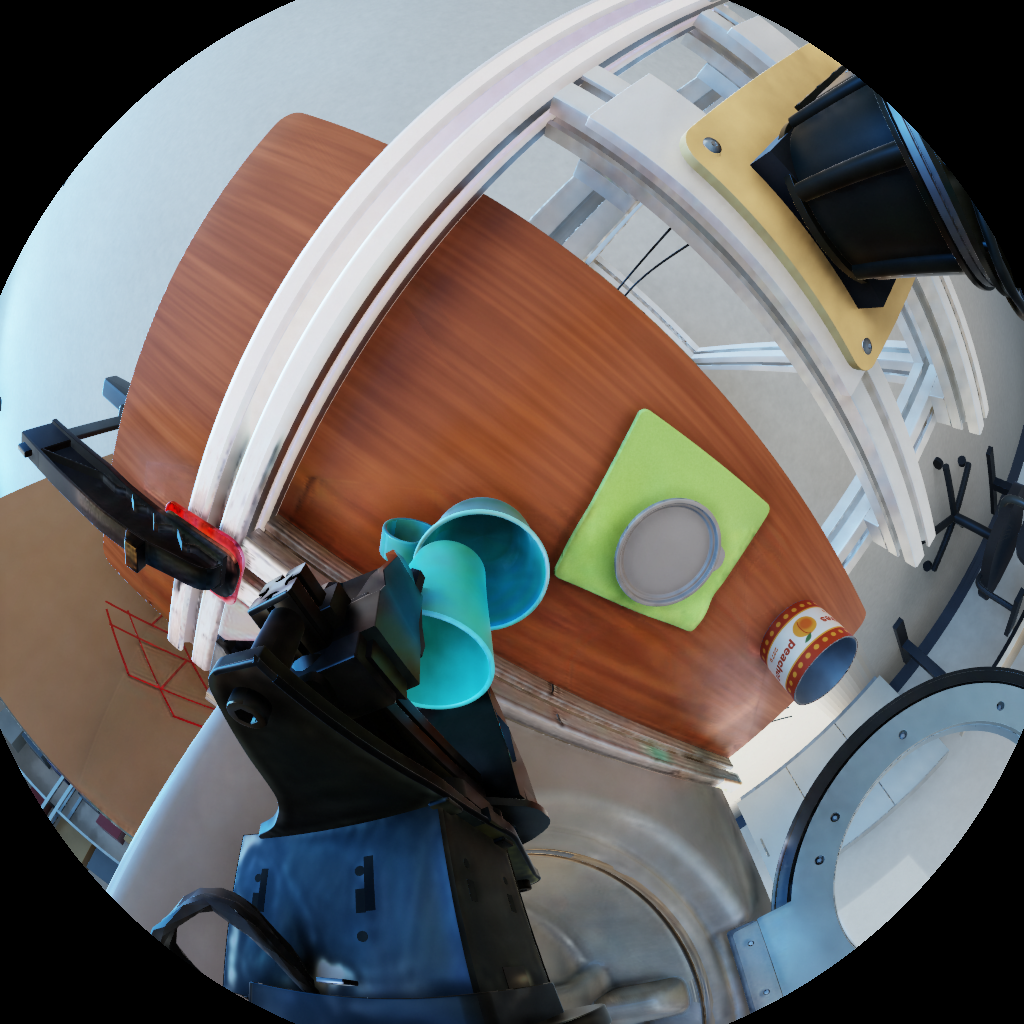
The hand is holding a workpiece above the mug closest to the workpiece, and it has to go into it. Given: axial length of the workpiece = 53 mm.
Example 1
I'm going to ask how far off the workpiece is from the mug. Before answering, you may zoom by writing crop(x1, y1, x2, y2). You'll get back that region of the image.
crop(300, 430, 600, 730)
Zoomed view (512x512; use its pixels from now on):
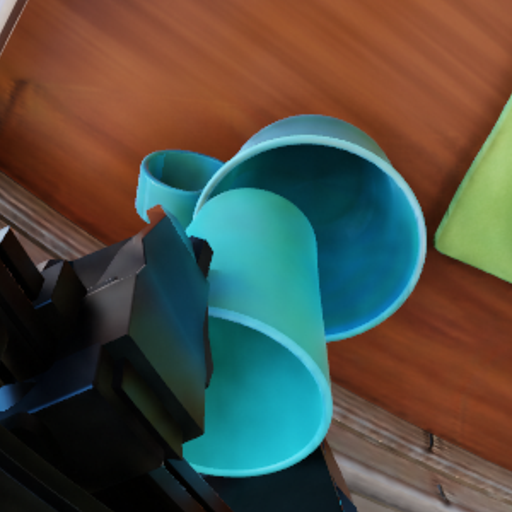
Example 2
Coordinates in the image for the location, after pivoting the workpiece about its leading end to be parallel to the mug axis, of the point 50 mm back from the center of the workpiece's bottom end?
[223, 379]
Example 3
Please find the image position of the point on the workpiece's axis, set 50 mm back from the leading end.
[212, 390]
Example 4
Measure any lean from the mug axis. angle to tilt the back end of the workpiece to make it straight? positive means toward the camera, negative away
+4°
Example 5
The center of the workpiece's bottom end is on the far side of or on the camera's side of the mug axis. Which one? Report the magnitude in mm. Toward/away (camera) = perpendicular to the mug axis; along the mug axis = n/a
camera's side, 1.9 mm
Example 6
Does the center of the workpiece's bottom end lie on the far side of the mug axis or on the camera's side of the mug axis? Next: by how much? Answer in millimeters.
camera's side, 1.9 mm
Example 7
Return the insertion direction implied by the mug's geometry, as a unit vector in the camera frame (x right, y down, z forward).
[-0.04, -0.33, 0.94]
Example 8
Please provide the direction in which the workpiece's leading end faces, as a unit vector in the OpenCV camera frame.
[0.01, -0.38, 0.92]
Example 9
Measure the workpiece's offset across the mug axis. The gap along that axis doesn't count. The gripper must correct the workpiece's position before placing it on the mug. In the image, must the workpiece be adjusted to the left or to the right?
To the right
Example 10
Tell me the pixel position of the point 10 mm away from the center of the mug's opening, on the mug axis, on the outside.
[306, 270]
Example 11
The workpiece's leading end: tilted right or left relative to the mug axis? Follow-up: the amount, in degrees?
right, 2°
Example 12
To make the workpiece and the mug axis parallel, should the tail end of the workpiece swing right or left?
right
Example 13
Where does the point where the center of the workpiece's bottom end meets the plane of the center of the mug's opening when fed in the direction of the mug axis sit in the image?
[255, 234]
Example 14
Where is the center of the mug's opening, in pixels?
[308, 249]
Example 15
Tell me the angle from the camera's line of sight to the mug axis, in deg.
29°
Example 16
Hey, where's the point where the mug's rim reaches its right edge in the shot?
[417, 264]
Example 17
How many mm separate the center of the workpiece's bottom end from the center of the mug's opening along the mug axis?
4.1 mm
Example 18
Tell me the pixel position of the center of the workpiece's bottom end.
[253, 242]
